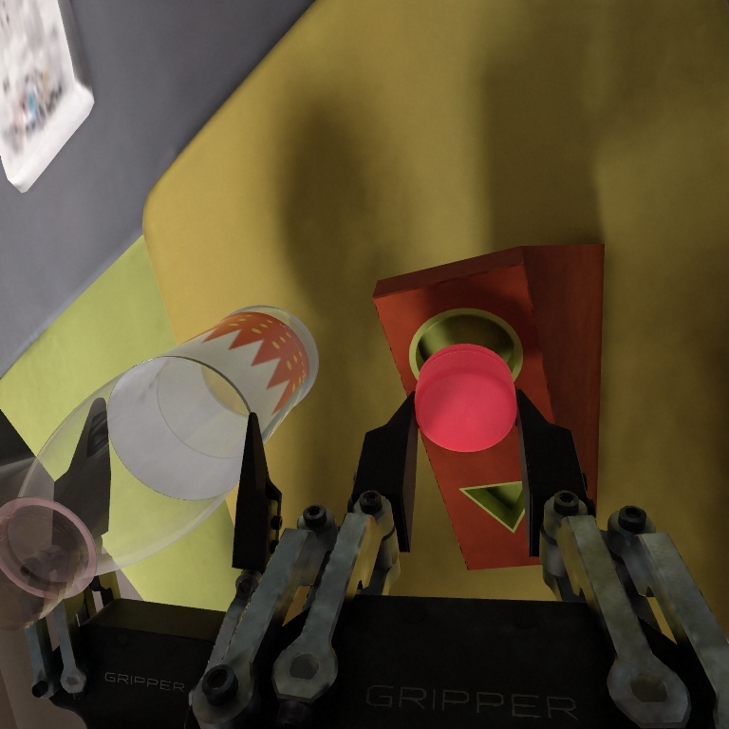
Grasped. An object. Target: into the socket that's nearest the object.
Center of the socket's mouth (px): (465, 358)
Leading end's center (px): (464, 385)
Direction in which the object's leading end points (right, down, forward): [0.16, -0.48, 0.86]
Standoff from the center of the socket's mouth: 14 mm
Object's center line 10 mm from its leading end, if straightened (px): (464, 402)

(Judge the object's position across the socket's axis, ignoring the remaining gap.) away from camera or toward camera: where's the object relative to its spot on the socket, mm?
away from camera, 2 mm

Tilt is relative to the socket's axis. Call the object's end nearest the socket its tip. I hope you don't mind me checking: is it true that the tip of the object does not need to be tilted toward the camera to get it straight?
No

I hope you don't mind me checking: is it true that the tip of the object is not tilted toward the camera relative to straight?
Yes
